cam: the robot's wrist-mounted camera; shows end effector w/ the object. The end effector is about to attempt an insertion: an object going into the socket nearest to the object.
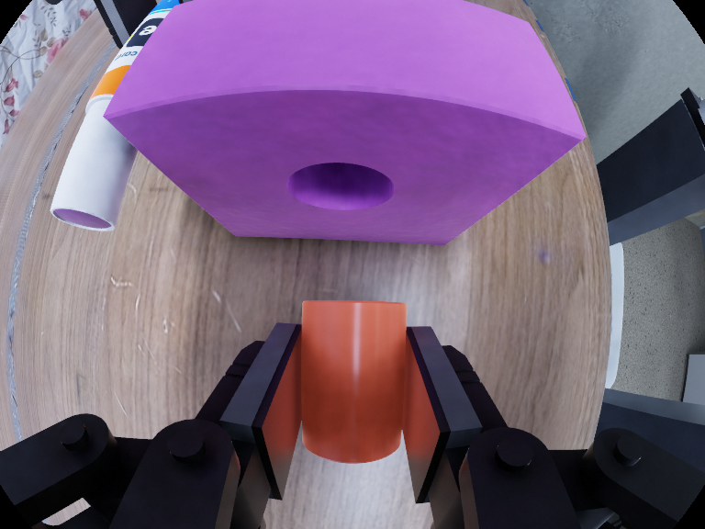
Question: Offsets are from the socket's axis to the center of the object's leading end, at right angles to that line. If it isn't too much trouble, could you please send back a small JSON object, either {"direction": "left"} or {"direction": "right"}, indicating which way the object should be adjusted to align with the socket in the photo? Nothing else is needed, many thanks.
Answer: {"direction": "left"}

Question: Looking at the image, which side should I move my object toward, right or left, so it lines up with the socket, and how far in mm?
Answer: Left, 5 mm

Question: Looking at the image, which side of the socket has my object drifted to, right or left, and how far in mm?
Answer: Right, 5 mm

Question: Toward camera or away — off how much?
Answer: 3 mm toward the camera.

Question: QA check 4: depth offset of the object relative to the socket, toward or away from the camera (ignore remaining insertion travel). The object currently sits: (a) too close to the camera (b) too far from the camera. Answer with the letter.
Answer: a

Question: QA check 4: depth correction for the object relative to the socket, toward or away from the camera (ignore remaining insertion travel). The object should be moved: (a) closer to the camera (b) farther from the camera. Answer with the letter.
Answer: b
